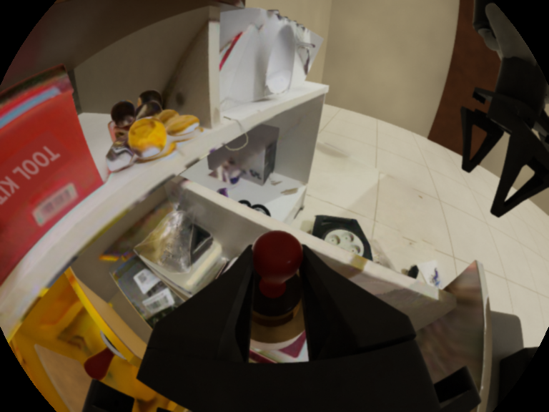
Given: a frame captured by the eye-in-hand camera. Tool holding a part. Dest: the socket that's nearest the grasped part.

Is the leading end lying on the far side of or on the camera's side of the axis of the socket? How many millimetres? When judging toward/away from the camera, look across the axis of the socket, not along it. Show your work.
Leading end at x=271, y=293, socket at x=270, y=299
Gap along the axis ≈ 5.2 mm
Pushed straight in, it lands at x=271, y=296
Its miss has a component of 2.9 px away from the camera
Scale that way ≈ 1.13 px/mm
Offset = 2.9 / 1.13 = 2.6 mm
=> 2.6 mm to the far side
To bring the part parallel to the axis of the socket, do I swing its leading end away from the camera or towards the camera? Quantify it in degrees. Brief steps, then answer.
If it were straight, the part would be seen about 24° from end-on
It's seen about 20° from end-on
Its tail end leans 24 - 20 = 4° towards the camera, so its leading end points away from the camera
=> 4° towards
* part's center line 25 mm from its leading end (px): x=273, y=281
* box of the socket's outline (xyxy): [241, 274, 300, 326]
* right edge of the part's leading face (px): x=299, y=297
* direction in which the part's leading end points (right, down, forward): [-0.06, 0.70, 0.72]
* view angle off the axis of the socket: 22°
